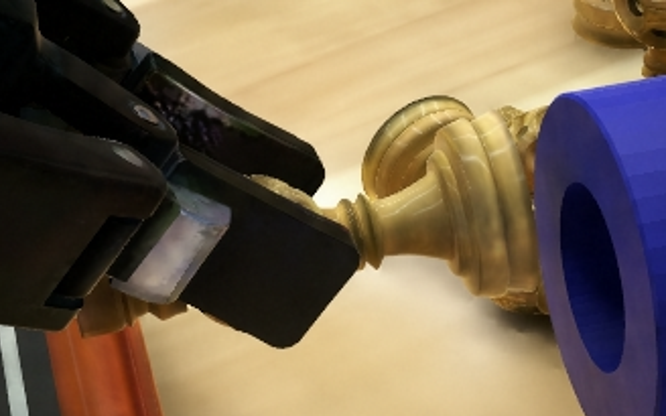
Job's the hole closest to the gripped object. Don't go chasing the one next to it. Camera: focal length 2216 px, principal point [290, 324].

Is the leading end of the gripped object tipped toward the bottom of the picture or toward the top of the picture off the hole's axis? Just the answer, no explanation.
up

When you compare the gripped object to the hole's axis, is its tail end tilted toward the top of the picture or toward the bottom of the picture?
down

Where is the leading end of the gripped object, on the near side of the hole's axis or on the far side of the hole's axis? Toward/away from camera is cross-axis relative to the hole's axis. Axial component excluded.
far side

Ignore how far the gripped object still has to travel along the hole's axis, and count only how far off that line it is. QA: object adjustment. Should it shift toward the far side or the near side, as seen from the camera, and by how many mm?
Near side, 8.1 mm

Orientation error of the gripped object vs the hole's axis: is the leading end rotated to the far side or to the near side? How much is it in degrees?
3.1 degrees to the near side

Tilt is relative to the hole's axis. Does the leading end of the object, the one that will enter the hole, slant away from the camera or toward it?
toward

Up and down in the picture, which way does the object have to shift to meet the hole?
Down

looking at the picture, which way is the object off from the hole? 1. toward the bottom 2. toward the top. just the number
2

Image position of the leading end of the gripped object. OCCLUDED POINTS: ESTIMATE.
[511, 201]

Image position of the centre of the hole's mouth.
[591, 277]

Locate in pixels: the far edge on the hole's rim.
[564, 280]

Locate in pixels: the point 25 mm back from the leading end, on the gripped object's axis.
[366, 233]

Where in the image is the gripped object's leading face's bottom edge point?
[531, 292]

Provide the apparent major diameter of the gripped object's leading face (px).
186

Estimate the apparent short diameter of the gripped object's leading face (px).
38

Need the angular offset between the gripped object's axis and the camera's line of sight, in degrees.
78.3

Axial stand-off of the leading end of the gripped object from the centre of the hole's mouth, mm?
8.8 mm

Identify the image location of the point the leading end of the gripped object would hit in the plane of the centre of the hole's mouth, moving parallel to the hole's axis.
[561, 191]

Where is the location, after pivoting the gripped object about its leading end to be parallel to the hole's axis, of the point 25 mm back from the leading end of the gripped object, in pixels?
[366, 227]
